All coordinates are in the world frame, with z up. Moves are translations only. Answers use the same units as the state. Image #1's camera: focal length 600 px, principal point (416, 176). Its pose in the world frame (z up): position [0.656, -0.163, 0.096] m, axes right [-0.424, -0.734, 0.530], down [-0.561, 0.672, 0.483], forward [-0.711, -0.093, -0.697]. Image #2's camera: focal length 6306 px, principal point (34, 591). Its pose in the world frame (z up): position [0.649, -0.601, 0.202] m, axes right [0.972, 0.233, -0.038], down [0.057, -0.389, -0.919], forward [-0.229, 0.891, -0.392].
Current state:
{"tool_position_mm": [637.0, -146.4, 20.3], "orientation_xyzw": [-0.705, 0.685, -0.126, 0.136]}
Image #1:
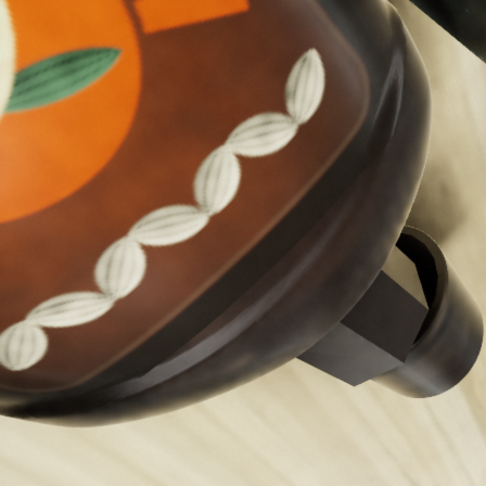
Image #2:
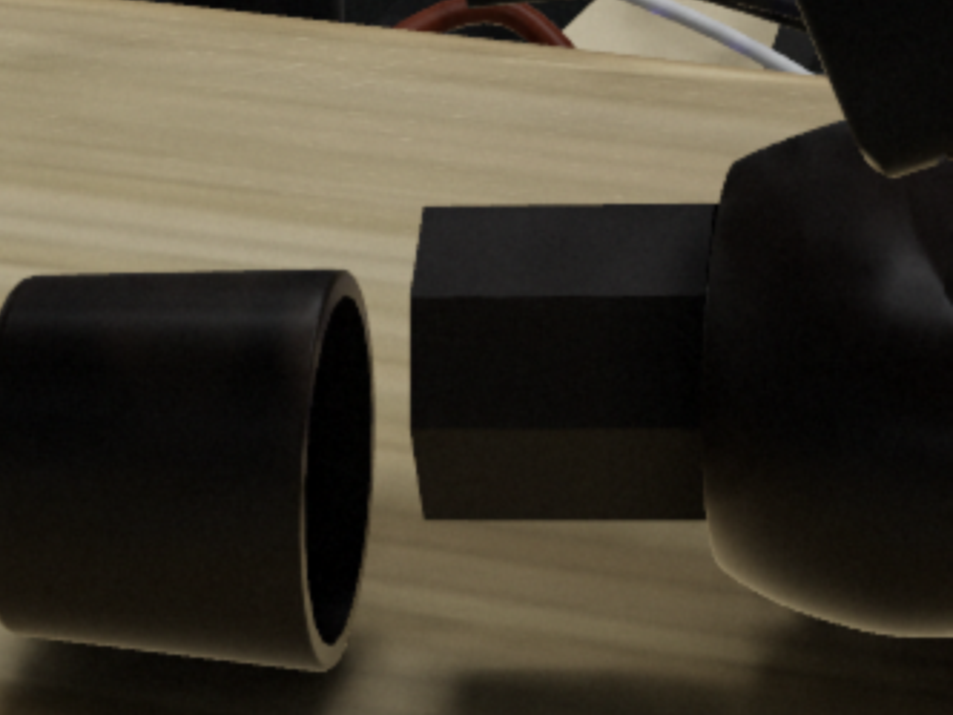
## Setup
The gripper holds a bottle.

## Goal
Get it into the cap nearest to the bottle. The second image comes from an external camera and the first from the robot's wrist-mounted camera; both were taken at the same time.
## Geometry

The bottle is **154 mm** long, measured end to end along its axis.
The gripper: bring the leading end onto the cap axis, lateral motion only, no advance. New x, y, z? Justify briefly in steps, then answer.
Now at [637.0, -146.4, 20.3]
Move by [0.0, -3.5, -8.0]
x: 637.0 + 0.0 = 637.0
y: -146.4 - 3.5 = -149.9
z: 20.3 - 8.0 = 12.3
=> [637.0, -149.9, 12.3]
